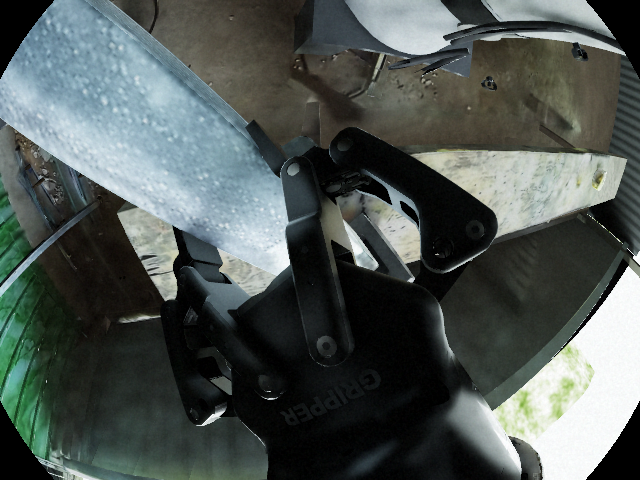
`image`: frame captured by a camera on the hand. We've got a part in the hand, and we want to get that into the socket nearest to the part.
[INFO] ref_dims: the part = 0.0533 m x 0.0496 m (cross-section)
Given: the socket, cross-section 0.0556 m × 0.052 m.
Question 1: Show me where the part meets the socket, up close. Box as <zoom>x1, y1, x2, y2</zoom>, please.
<zoom>130, 60, 470, 400</zoom>
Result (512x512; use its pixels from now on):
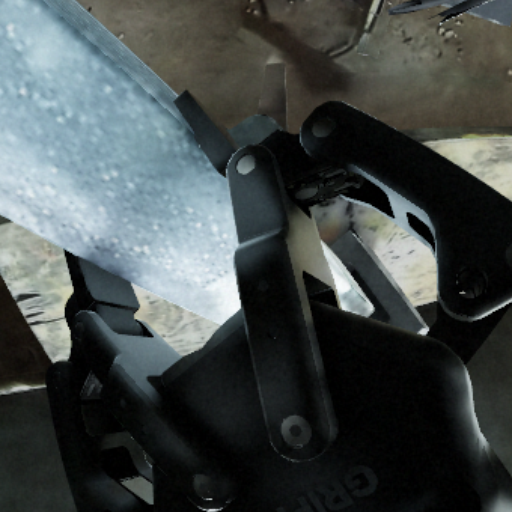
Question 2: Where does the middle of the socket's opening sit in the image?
(339, 313)
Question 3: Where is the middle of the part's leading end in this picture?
(321, 306)
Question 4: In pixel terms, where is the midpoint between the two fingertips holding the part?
(132, 165)
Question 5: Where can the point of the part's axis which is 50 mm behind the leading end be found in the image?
(281, 277)
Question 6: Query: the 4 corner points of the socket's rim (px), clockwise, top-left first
(292, 308), (349, 261), (391, 318), (327, 367)
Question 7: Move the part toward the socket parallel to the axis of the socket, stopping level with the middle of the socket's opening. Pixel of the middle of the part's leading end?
(338, 313)
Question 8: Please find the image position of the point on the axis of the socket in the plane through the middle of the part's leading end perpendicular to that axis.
(322, 307)
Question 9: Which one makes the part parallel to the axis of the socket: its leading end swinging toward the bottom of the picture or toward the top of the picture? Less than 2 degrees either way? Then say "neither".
up
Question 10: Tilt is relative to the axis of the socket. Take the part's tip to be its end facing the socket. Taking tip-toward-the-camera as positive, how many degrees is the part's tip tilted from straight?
4 degrees
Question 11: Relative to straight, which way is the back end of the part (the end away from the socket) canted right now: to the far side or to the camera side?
Far side
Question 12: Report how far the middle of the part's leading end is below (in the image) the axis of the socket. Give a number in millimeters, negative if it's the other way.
0
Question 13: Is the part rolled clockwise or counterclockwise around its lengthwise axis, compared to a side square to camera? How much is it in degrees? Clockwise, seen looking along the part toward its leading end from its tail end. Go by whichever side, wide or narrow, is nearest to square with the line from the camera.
clockwise, 19 degrees
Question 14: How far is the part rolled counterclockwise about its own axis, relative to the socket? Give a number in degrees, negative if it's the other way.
+1
